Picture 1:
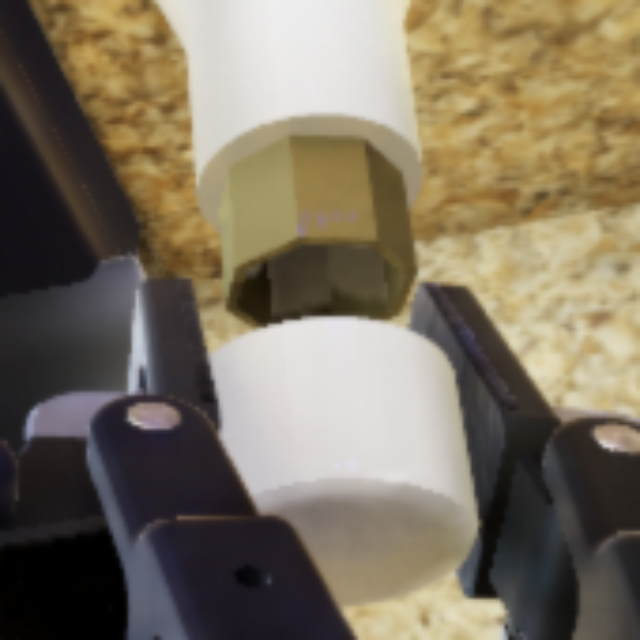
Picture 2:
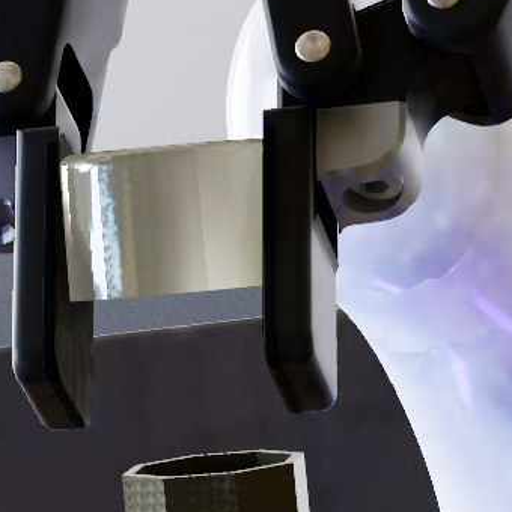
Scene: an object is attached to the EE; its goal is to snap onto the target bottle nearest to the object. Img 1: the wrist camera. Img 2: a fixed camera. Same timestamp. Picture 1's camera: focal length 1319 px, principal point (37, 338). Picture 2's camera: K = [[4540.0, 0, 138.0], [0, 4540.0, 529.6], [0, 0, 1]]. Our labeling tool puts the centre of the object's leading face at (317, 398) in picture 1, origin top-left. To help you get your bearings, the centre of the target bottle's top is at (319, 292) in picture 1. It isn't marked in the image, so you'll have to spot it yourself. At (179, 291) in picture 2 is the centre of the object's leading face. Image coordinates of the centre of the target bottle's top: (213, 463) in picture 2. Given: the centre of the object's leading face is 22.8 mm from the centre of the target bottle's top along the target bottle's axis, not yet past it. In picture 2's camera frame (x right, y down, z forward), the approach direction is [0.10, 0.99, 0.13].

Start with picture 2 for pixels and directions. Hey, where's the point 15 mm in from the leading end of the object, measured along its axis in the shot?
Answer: (169, 182)

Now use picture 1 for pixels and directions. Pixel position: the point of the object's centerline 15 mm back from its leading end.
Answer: (330, 513)

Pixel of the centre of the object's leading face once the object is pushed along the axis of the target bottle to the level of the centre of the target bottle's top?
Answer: (301, 238)

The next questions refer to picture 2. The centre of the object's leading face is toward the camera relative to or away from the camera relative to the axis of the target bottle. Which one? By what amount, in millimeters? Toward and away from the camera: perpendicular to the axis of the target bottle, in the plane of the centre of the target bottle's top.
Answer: away, 12 mm

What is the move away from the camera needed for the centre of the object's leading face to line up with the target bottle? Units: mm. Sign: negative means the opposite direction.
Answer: -12

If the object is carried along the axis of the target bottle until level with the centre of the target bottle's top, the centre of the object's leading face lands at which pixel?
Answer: (195, 455)

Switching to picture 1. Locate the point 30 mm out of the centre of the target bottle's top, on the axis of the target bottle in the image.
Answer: (340, 499)

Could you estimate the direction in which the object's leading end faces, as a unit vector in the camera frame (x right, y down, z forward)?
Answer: [0.03, -0.80, 0.59]

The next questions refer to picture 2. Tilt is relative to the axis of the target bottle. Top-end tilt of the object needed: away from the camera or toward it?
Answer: The top end needs tilting 4.0° toward the camera.

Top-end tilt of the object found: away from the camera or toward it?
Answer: The top end is tilted 4.0° away from the camera.

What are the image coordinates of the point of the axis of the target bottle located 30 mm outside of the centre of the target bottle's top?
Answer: (191, 243)
